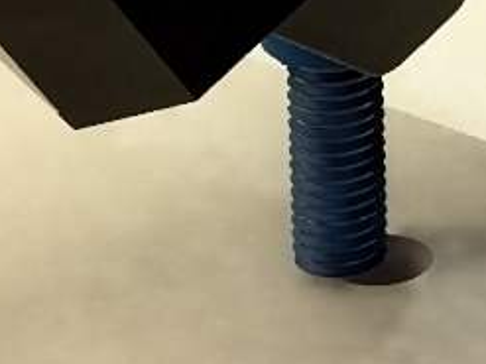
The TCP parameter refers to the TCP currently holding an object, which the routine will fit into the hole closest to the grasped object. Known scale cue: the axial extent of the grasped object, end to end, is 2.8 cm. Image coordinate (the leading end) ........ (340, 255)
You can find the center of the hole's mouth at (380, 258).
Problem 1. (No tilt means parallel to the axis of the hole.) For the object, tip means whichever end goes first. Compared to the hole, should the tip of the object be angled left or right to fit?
Right.
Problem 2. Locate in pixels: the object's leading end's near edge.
(341, 278)
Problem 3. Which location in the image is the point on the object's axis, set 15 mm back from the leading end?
(335, 97)
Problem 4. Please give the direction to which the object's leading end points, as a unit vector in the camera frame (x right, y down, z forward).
[0.00, 0.91, 0.40]
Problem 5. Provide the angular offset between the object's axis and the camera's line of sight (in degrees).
62°
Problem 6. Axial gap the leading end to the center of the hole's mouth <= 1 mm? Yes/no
Yes
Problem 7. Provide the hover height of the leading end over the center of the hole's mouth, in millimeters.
1 mm
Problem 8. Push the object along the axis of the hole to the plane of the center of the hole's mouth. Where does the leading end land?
(340, 263)
